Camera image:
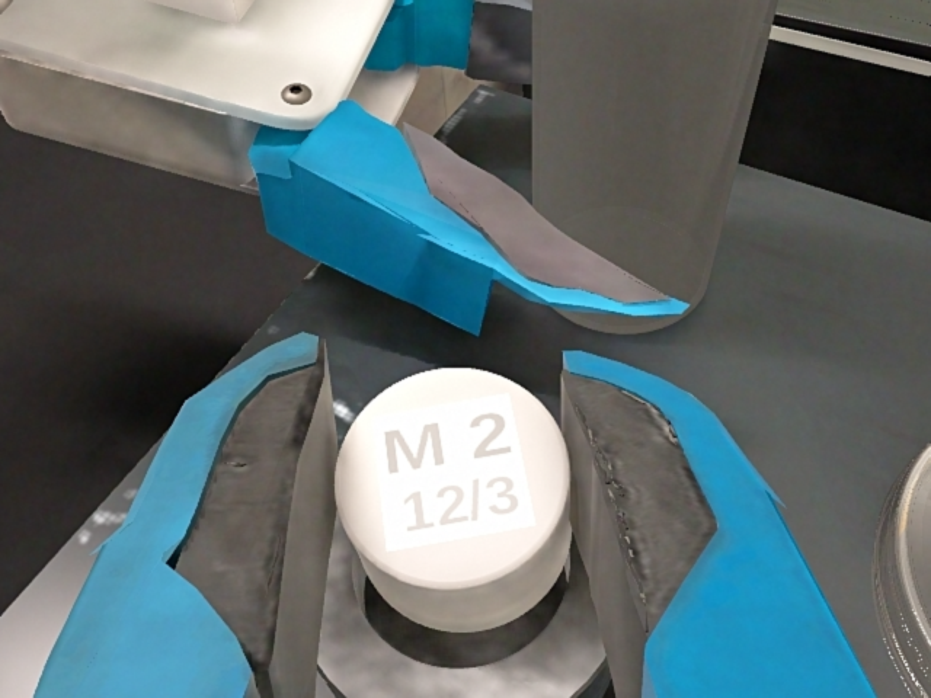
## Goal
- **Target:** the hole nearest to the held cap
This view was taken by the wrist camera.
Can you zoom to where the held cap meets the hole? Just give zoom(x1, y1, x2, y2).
zoom(230, 268, 660, 698)
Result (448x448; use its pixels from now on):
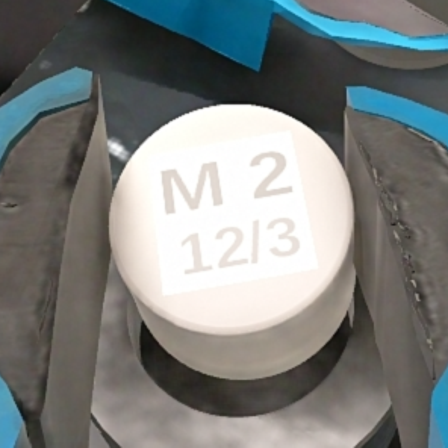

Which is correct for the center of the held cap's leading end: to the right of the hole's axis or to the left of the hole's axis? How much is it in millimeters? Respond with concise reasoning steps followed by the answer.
Bottom at (243, 264), hole at (239, 301)
Gap along the axis ≈ 10.1 mm
Pushed straight in, it lands at (247, 287)
Its miss has a component of 9.4 px right
Scale that way ≈ 5.16 px/mm
Offset = 9.4 / 5.16 = 1.8 mm
=> 1.8 mm right

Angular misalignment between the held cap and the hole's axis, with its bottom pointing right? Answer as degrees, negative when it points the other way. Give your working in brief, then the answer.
Bottom at (243, 264)
20 mm back along its center line: (233, 225)
If it were straight, that would be at (236, 212)
The difference has a component of 4.4 px left
At about 5.99 px/mm, that's 4.4 / 5.99 = 0.7 mm
Its back end leans asin(0.7 / 20) = 2° that way, so its bottom points right
=> +2

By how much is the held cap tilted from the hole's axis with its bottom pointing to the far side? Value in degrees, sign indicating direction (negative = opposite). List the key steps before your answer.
If it were straight, the held cap would be seen about 26° from end-on
It's seen about 19° from end-on
Its back end leans 26 - 19 = 7° to the near side, so its bottom points to the far side
=> +7
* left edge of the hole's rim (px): (127, 320)
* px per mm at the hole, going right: 5.2
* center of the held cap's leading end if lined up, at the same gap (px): (236, 279)
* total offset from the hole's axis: 3.2 mm
